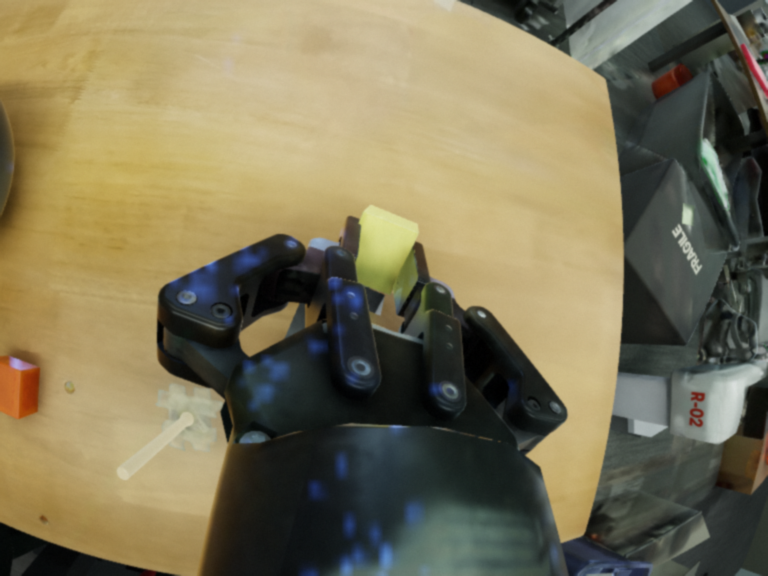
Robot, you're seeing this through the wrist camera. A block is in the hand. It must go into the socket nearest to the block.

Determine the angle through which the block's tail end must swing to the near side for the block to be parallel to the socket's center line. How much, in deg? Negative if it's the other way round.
+1

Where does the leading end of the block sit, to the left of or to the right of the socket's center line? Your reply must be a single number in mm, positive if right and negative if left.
+0.5

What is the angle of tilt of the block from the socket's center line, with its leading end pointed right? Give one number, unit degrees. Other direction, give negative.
+4

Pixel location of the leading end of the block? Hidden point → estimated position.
(367,277)

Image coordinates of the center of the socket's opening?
(357,293)

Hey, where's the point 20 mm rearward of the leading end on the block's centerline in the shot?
(382,242)

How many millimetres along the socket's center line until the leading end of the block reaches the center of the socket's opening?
11.0 mm

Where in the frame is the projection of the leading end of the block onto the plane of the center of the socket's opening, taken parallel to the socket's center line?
(358,295)

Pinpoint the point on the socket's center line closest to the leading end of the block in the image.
(366,276)
